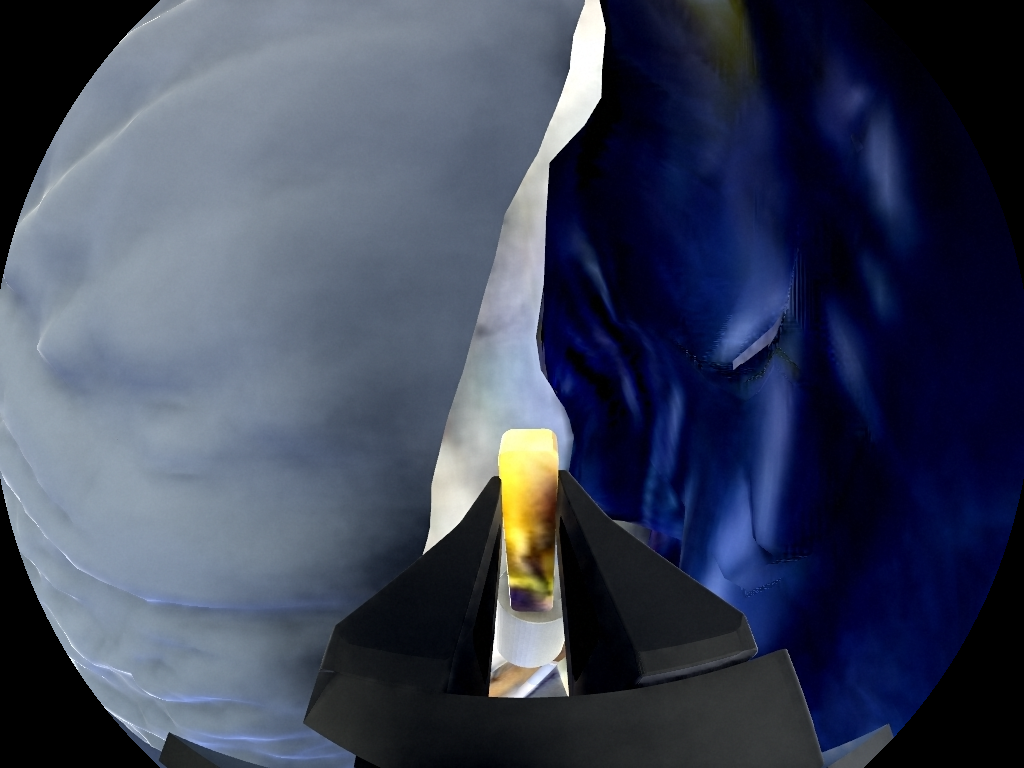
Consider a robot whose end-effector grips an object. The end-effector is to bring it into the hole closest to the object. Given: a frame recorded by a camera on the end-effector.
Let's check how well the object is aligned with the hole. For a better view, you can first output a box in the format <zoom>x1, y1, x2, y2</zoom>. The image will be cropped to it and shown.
<zoom>420, 490, 610, 680</zoom>
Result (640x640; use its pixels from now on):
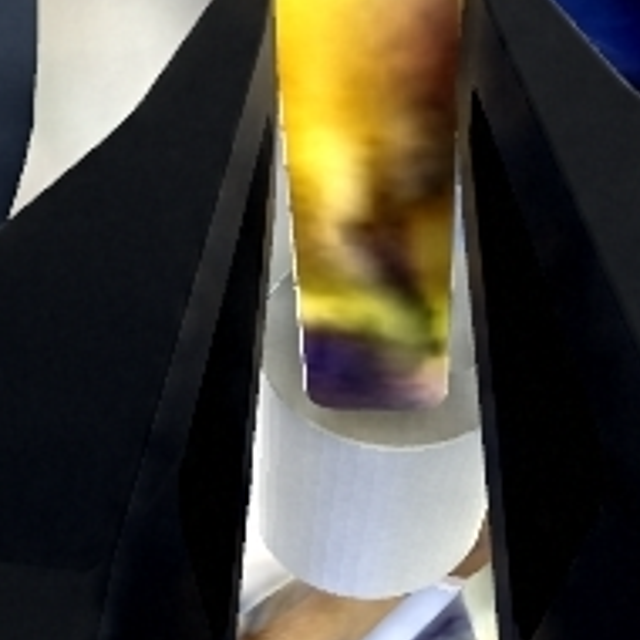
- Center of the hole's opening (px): [396, 335]
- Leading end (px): [377, 372]
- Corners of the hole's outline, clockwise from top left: [317, 301], [450, 285], [478, 368], [337, 388]
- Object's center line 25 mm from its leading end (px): [375, 258]
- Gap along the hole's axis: 0.49 cm
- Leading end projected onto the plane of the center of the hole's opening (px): [374, 391]
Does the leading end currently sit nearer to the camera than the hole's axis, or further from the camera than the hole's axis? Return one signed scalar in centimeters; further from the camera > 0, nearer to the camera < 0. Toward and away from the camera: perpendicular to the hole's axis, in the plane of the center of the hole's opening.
-1.04
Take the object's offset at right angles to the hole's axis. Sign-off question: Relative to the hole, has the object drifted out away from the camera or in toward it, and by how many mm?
In toward the camera, 10.4 mm
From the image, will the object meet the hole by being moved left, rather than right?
No
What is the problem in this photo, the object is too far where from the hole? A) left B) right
A
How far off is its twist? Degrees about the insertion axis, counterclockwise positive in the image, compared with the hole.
-14
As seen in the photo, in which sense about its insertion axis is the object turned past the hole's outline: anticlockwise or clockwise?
clockwise
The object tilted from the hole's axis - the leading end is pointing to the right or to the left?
Right
